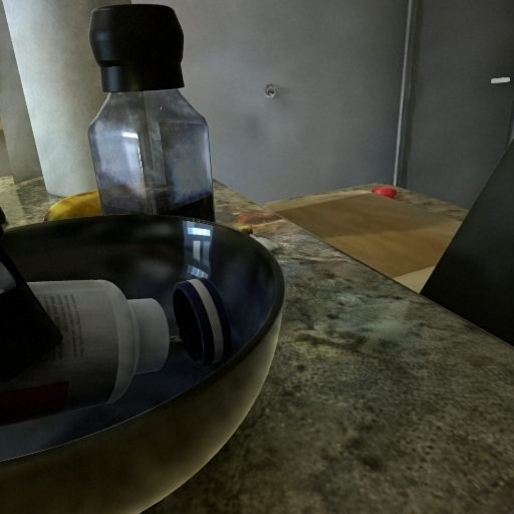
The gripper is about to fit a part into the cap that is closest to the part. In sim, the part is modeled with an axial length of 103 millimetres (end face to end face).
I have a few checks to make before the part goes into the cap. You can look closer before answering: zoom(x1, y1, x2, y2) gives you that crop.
zoom(10, 170, 270, 430)
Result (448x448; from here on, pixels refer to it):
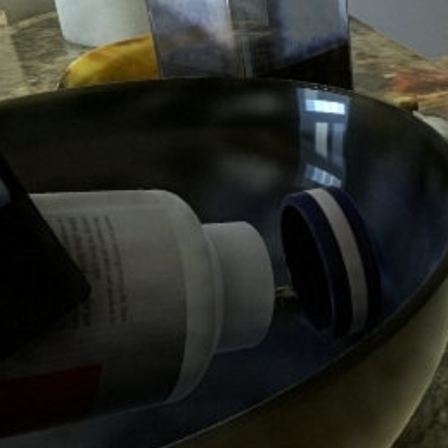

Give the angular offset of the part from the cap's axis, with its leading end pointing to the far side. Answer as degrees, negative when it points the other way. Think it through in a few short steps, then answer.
If it were straight, the part would be seen about 80° from end-on
It's seen about 64° from end-on
Its tail end leans 80 - 64 = 16° to the near side, so its leading end points to the far side
Final answer: 16

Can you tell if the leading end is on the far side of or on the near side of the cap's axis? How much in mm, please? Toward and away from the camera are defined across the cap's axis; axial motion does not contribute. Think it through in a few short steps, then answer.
Leading end at x=243, y=283, cap at x=305, y=269
Gap along the axis ≈ 15.9 mm
Pushed straight in, it lands at x=302, y=265
Its miss has a component of 1.5 px to the far side
Scale that way ≈ 0.99 px/mm
Offset = 1.5 / 0.99 = 1.5 mm
Final answer: far side, 1.5 mm

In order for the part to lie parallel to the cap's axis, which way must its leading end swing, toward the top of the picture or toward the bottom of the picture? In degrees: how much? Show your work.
Leading end at x=243, y=283
30 mm back along its center line: x=124, y=298
If it were straight, that would be at x=121, y=321
The difference has a component of 20.6 px toward the top of the picture
At about 4.29 px/mm, that's 20.6 / 4.29 = 4.8 mm
Its tail end leans asin(4.8 / 30) = 9° that way, so its leading end points toward the bottom of the picture
Final answer: up, 9 deg
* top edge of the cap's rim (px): x=286, y=204
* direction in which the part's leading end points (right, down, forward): [0.77, -0.01, 0.64]
